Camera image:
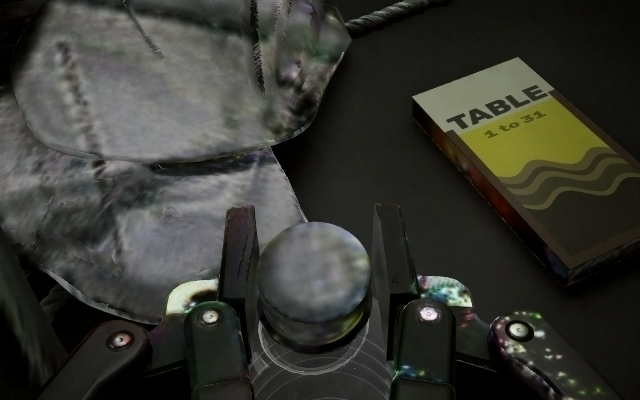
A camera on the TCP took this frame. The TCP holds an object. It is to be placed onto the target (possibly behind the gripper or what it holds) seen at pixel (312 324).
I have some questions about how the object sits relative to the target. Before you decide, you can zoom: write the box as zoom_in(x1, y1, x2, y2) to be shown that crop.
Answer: zoom_in(210, 190, 420, 400)
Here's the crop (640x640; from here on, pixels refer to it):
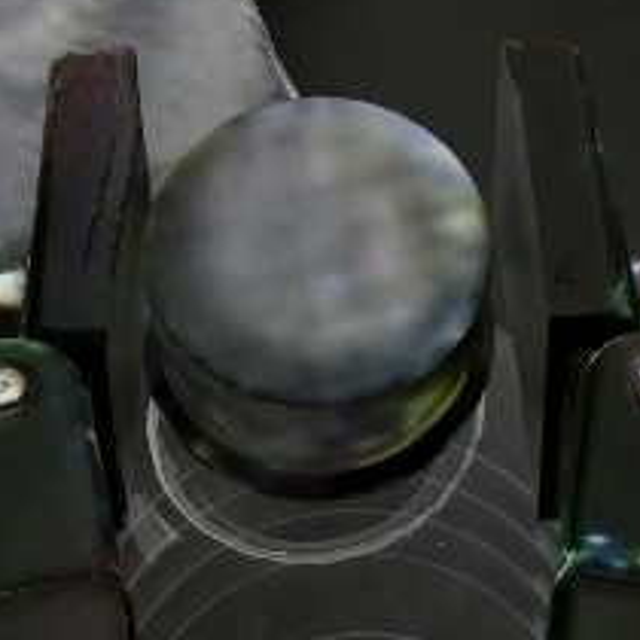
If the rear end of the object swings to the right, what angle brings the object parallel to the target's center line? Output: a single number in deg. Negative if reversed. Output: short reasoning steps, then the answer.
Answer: Leading end at (317, 335)
10 mm back along its center line: (316, 285)
If it were straight, that would be at (309, 270)
The difference has a component of 5.0 px to the right
At about 11.47 px/mm, that's 5.0 / 11.47 = 0.4 mm
Its rear end leans asin(0.4 / 10) = 2° that way, so its leading end points to the left
Answer: -2
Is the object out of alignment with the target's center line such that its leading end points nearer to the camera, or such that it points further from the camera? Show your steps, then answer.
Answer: If it were straight, the object would be seen about 35° from end-on
It's seen about 25° from end-on
Its rear end leans 35 - 25 = 10° nearer to the camera, so its leading end points further from the camera
Answer: Further
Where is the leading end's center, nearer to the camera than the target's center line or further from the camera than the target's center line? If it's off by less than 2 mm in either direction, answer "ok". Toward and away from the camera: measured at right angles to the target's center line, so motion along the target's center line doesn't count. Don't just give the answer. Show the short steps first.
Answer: Leading end at (317, 335), target at (312, 410)
Gap along the axis ≈ 18.0 mm
Pushed straight on, it lands at (330, 441)
Its miss has a component of 32.5 px nearer to the camera
Scale that way ≈ 8.82 px/mm
Offset = 32.5 / 8.82 = 3.7 mm
Answer: Nearer
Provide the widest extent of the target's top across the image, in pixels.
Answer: 374 px
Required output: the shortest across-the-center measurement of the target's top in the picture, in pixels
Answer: 319 px
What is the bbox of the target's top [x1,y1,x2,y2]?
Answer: [126, 257, 500, 582]
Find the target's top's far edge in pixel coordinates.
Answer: (293, 258)
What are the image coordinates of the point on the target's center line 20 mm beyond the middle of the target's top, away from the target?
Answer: (297, 291)
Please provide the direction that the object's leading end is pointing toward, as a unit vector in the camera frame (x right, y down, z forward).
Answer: [0.00, 0.54, 0.84]
